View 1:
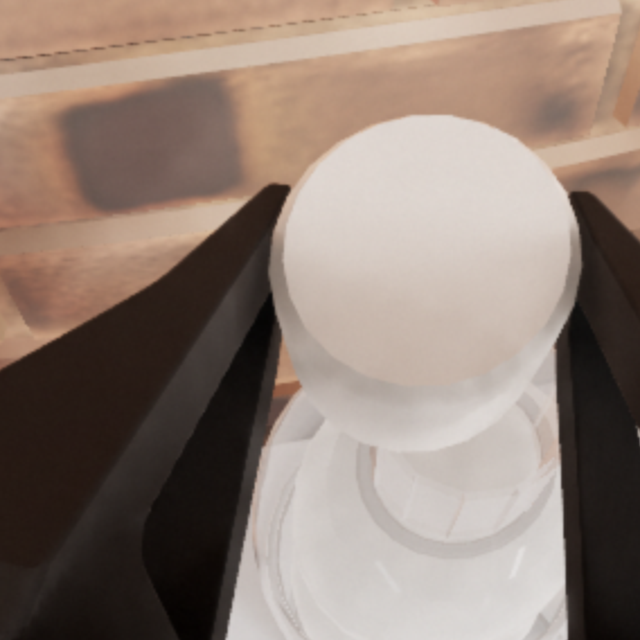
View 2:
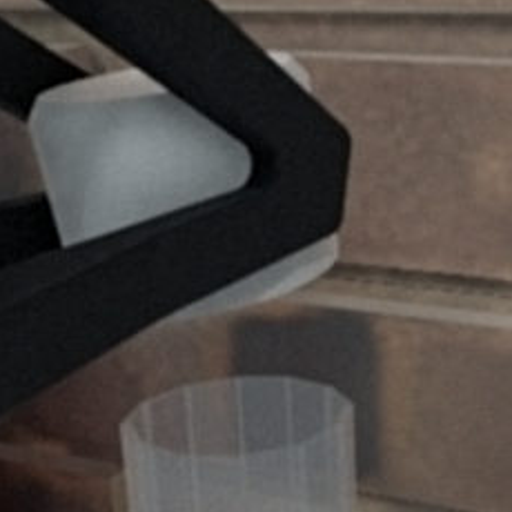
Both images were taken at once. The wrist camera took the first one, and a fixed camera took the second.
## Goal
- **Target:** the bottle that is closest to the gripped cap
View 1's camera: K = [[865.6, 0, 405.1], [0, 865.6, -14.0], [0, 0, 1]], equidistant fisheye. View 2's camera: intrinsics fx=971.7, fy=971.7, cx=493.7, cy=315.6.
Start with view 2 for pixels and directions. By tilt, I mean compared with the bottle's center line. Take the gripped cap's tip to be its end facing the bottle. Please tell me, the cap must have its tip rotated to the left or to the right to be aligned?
To the left.
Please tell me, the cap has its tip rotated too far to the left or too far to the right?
Too far to the right.
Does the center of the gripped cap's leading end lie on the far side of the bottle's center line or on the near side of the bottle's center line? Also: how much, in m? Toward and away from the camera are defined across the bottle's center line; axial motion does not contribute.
Far side, 0.0114 m
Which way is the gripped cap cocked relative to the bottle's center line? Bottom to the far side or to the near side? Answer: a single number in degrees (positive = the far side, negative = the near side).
5
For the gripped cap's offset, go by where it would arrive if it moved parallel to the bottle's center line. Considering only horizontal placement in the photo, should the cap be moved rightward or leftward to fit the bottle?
It should be moved rightward.
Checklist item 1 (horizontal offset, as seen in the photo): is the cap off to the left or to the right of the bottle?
Left
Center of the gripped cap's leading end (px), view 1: [417, 323]
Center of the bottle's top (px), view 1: [475, 405]
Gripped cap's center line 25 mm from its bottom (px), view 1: [425, 258]
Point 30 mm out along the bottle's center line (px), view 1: [505, 318]
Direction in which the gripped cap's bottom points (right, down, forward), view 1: [-0.03, 0.64, 0.77]
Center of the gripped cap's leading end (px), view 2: [213, 272]
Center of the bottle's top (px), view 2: [239, 413]
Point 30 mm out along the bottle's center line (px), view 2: [225, 207]
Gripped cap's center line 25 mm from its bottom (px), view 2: [172, 105]
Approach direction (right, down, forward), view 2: [-0.01, 0.96, 0.28]
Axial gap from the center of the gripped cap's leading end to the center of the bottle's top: 0.0184 m
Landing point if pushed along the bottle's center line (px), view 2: [221, 388]
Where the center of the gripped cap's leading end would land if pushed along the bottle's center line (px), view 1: [409, 375]
